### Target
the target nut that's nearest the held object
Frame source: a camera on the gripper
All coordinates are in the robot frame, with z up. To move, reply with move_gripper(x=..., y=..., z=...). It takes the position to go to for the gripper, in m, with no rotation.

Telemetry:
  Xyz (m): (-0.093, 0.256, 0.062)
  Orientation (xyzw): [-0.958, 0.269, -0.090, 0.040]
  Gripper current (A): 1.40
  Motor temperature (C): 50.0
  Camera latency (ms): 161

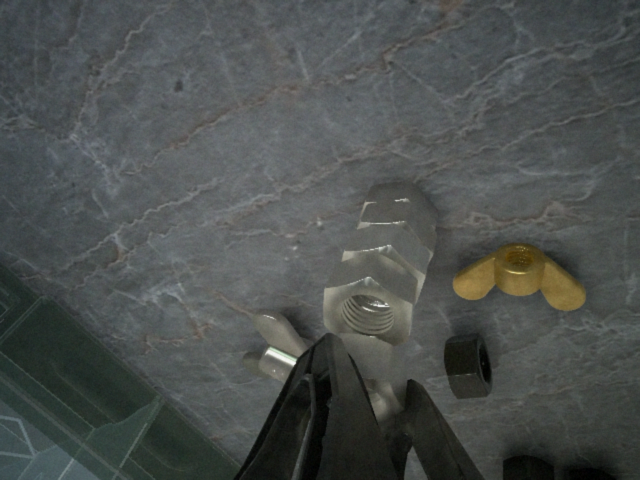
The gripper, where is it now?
(-0.093, 0.256, 0.062)
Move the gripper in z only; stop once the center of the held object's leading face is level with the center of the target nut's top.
move_gripper(x=-0.093, y=0.256, z=0.058)
